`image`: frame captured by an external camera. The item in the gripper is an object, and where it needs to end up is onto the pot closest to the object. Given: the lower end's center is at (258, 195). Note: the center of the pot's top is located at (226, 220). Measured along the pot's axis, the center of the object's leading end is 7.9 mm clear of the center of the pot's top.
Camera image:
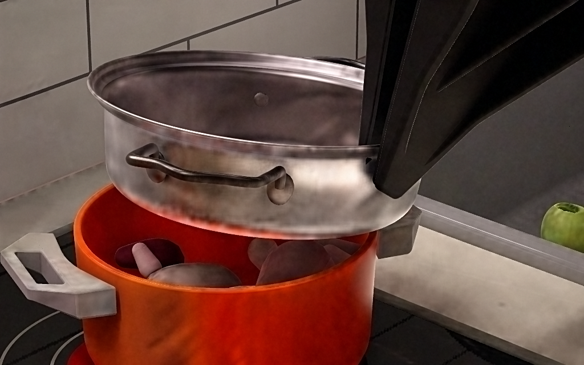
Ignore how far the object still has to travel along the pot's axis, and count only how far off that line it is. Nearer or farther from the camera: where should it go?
farther
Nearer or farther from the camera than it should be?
nearer
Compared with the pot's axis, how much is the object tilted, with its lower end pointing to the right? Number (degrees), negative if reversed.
-6.3
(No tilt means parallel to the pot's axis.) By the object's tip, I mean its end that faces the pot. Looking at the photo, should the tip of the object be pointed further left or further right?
It should be pointed further right.
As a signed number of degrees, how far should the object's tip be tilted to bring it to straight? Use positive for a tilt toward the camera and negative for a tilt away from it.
-7.2°
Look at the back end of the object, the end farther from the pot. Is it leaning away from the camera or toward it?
Away
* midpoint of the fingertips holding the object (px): (376, 185)
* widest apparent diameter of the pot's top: 304 px
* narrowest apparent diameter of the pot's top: 131 px
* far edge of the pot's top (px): (226, 158)
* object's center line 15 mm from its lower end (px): (264, 142)
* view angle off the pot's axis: 64.5°
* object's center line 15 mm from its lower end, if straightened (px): (258, 144)
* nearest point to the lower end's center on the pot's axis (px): (225, 193)
